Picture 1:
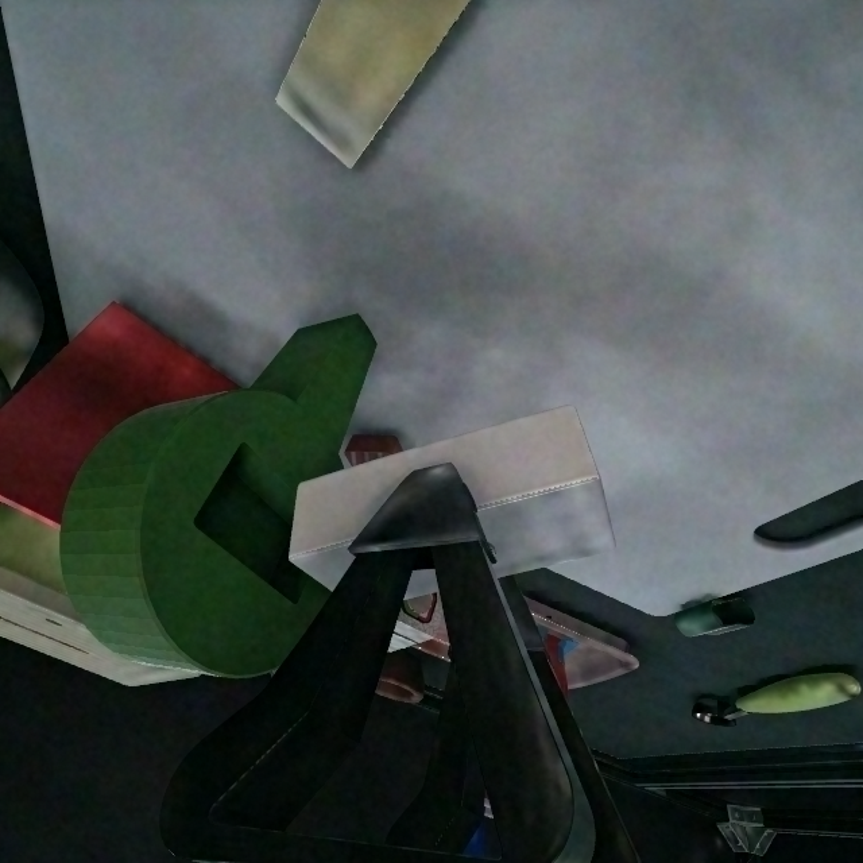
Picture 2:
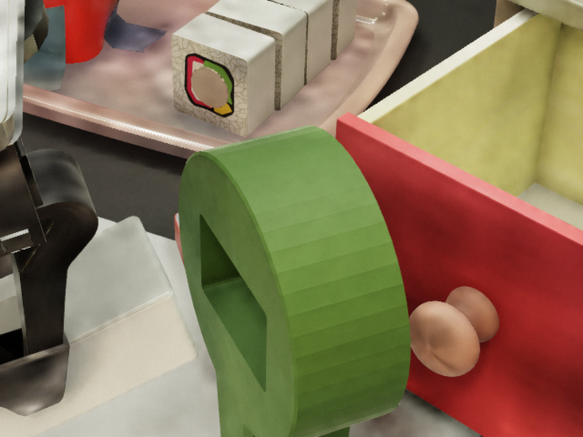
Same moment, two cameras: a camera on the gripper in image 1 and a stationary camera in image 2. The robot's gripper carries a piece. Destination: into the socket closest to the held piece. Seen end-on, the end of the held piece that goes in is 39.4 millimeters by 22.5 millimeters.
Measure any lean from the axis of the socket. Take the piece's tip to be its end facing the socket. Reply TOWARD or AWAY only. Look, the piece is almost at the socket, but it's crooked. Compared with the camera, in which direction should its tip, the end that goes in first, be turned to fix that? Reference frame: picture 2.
AWAY
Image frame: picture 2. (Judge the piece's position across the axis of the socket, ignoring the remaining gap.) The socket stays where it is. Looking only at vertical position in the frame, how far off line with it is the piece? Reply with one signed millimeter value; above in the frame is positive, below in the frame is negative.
+9 mm
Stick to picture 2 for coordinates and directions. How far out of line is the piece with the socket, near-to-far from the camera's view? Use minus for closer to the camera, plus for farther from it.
+8 mm
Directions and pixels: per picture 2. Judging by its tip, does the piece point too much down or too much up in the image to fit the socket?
up
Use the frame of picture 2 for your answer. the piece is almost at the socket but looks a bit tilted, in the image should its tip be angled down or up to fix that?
its tip should be angled down.
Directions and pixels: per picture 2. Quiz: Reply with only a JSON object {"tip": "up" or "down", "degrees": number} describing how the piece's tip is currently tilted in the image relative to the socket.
{"tip": "up", "degrees": 10.0}
